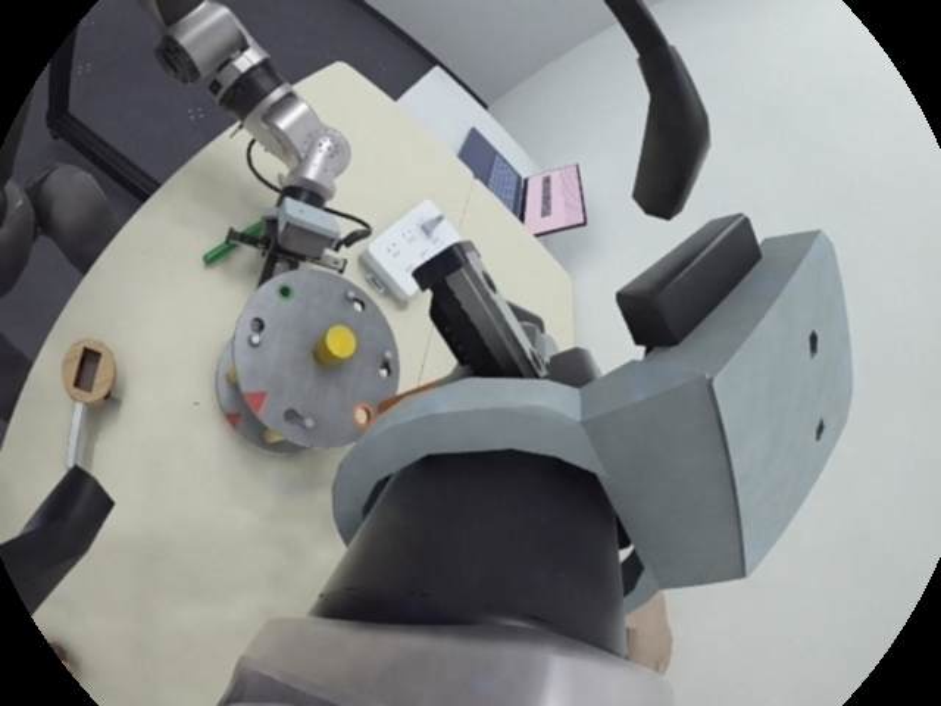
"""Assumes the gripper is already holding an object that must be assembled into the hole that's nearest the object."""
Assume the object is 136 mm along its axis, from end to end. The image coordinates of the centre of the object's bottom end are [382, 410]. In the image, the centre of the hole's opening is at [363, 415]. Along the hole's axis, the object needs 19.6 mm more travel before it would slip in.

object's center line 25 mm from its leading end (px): [402, 403]
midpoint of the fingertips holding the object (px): [528, 353]
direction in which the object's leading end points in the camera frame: [-0.71, 0.30, 0.64]
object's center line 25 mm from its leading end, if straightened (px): [402, 403]
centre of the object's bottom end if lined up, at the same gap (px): [377, 411]
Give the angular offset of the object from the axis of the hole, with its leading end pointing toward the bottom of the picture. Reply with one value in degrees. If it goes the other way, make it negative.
1
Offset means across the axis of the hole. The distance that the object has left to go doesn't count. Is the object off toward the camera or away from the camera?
away from the camera
